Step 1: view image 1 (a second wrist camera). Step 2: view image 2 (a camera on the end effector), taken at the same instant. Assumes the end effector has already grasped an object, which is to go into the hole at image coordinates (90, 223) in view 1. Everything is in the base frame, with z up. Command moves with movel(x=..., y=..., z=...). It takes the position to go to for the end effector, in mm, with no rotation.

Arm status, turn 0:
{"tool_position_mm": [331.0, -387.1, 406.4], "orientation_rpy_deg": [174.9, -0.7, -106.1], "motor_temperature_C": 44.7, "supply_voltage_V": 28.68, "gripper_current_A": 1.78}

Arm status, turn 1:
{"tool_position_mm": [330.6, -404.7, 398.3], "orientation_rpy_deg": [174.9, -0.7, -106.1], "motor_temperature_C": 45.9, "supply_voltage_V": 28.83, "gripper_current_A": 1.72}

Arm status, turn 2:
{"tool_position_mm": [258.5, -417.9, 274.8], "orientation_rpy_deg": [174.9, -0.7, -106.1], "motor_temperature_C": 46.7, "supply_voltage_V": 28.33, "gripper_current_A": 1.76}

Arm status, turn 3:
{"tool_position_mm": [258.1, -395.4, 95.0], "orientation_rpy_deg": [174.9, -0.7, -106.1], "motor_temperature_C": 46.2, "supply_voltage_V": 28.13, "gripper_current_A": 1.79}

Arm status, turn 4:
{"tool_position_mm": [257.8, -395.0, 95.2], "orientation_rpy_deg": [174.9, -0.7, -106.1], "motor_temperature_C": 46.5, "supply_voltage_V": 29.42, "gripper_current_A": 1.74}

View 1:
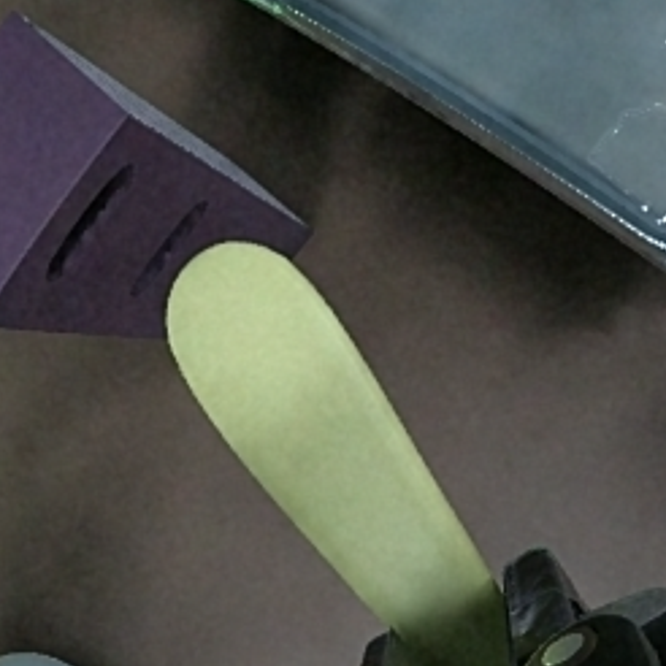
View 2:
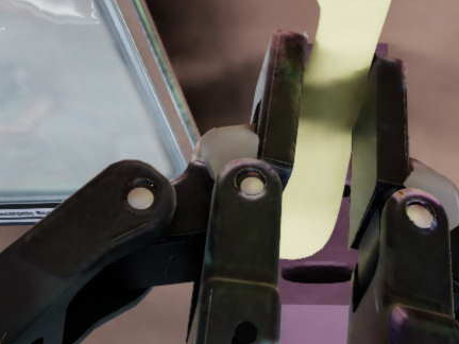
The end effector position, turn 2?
[258.5, -417.9, 274.8]
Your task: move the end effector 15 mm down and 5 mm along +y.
movel(x=257.8, y=-390.0, z=80.2)
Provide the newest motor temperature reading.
46.5 C
